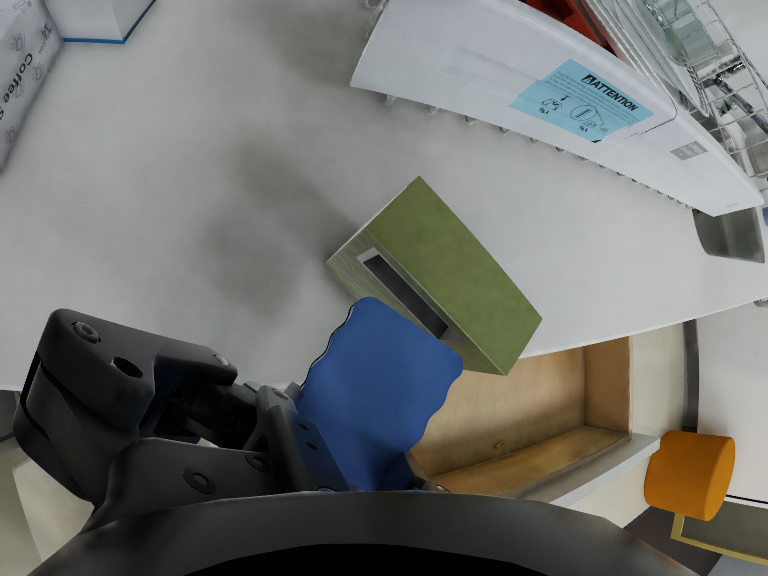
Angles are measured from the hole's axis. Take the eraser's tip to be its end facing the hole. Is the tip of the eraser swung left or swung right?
It's swung left.
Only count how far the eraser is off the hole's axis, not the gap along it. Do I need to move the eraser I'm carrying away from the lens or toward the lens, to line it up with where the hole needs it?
I need to move it away from the lens.
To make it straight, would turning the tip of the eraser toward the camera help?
No
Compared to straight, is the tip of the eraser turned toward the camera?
Yes
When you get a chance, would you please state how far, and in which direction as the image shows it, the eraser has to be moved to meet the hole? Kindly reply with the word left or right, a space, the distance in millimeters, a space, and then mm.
left 7.9 mm
